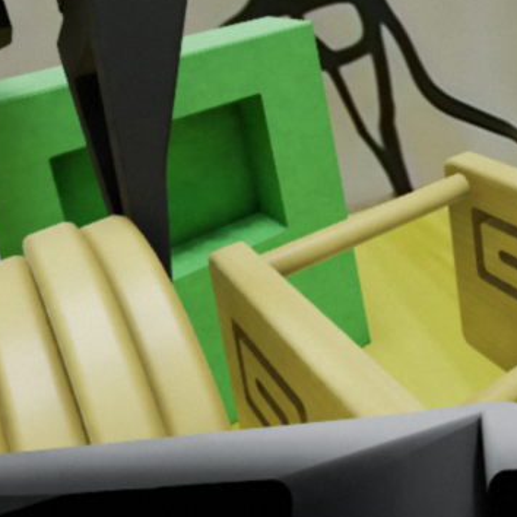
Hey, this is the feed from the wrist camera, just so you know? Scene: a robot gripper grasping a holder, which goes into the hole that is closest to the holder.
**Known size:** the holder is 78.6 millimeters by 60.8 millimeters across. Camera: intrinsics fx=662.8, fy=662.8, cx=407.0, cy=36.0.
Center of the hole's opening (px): (181, 197)
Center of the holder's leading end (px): (364, 295)
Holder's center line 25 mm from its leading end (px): (418, 337)
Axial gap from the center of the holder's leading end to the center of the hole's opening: 0.1048 m
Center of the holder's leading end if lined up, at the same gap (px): (306, 306)
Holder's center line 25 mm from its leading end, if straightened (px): (419, 335)
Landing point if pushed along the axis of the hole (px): (225, 194)

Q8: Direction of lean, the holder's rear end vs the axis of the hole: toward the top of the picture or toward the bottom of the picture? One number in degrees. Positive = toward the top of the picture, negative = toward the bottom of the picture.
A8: -1

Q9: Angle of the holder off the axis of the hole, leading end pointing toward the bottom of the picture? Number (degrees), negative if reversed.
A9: -1

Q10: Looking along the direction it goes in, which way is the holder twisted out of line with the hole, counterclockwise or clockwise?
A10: It's twisted 2° clockwise out of line.

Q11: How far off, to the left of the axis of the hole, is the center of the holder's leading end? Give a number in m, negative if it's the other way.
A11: -0.0173
